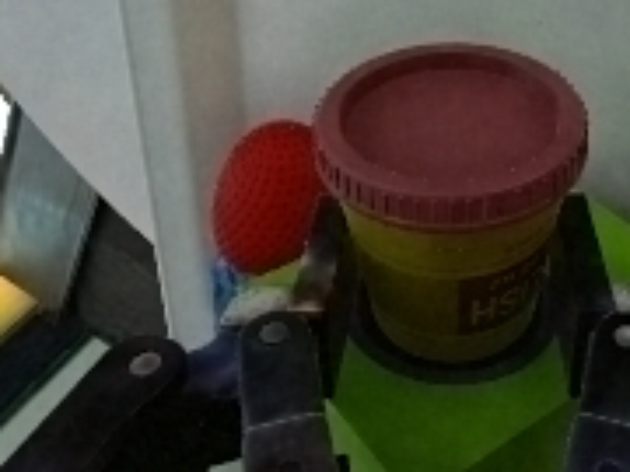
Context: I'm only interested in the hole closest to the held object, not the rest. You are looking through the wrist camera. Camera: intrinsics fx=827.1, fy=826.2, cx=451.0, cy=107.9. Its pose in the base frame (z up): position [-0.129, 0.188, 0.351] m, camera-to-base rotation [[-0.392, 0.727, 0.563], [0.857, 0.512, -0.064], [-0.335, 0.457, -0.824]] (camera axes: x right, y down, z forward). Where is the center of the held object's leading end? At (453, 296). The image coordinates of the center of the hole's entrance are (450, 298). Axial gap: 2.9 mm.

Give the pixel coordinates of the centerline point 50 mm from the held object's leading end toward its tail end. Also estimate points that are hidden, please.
(450, 112)
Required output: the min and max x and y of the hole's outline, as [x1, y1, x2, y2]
[355, 239, 544, 371]
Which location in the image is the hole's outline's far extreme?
(454, 239)
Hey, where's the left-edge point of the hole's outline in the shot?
(356, 292)
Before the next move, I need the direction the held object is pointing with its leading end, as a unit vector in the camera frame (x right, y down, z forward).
[0.01, 0.82, 0.57]
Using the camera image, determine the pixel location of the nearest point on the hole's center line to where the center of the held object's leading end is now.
(450, 289)
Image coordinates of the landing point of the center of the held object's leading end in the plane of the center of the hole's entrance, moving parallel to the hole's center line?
(453, 305)
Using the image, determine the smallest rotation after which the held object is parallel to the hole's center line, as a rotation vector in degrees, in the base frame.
[2, -5, -2]
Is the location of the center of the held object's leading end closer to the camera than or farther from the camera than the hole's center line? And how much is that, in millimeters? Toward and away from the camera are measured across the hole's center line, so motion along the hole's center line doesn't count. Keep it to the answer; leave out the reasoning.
Closer, 2.2 mm
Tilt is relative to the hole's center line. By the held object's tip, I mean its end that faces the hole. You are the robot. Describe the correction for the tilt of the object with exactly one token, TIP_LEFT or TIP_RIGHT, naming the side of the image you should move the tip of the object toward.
TIP_LEFT
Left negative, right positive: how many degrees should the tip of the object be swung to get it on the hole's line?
-3°
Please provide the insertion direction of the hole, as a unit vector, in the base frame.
[0.93, 0.37, 0.00]
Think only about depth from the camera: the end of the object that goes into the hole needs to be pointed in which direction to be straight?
Toward the camera
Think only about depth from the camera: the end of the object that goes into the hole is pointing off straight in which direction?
Away from the camera
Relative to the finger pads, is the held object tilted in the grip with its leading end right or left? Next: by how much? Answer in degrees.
Right, 1 degree
